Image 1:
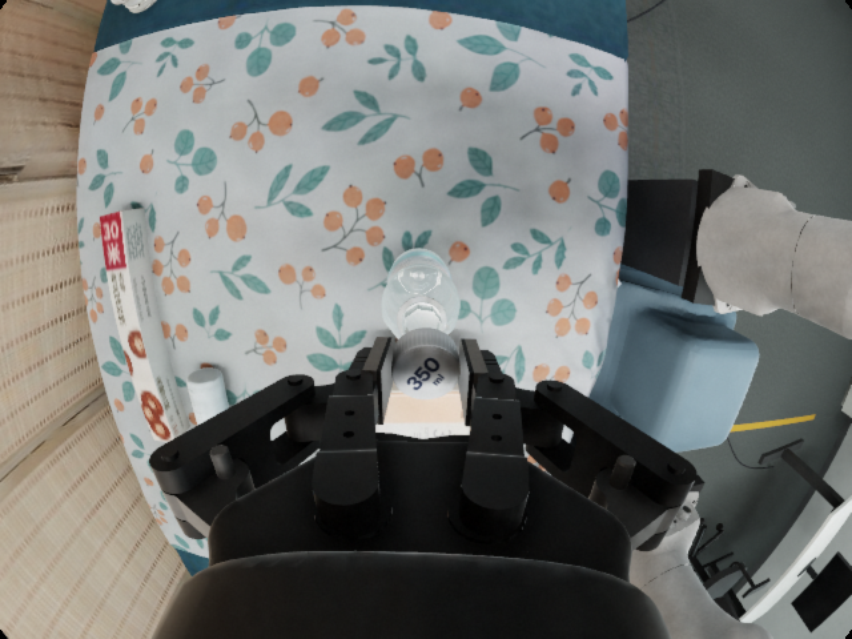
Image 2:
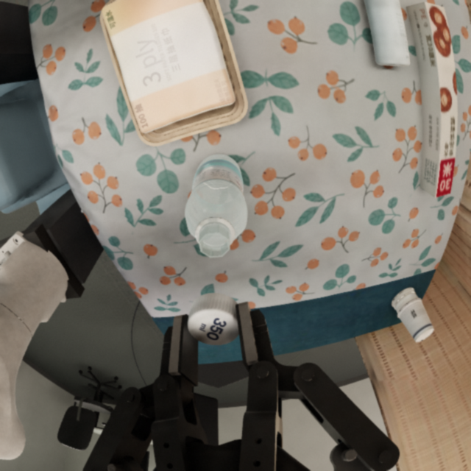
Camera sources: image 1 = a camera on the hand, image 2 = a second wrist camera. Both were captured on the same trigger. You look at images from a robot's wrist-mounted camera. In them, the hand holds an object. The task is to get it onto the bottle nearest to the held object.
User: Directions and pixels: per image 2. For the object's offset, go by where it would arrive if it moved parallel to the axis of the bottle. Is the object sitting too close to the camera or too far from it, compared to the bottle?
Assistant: Too far
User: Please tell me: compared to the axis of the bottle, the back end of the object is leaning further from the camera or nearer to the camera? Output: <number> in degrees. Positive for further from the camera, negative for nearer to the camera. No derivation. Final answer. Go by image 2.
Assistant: -10
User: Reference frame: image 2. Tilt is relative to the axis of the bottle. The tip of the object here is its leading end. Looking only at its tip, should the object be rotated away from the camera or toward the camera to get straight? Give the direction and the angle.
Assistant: Toward the camera, 10°
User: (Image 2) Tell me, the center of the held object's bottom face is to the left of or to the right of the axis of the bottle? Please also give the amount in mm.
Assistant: 2.5 mm right
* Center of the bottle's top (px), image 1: (422,328)
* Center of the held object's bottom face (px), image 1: (425,355)
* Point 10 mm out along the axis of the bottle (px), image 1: (422,333)
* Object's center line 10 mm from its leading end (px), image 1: (425,368)
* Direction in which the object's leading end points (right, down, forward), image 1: [-0.04, -0.48, 0.88]
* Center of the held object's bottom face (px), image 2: (215,312)
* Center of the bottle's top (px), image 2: (214,245)
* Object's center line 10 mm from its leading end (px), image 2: (214,323)
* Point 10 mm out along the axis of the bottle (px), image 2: (213,253)
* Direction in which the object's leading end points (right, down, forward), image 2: [0.01, -0.41, 0.91]
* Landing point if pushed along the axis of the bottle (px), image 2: (217,252)
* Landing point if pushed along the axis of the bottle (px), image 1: (422,316)
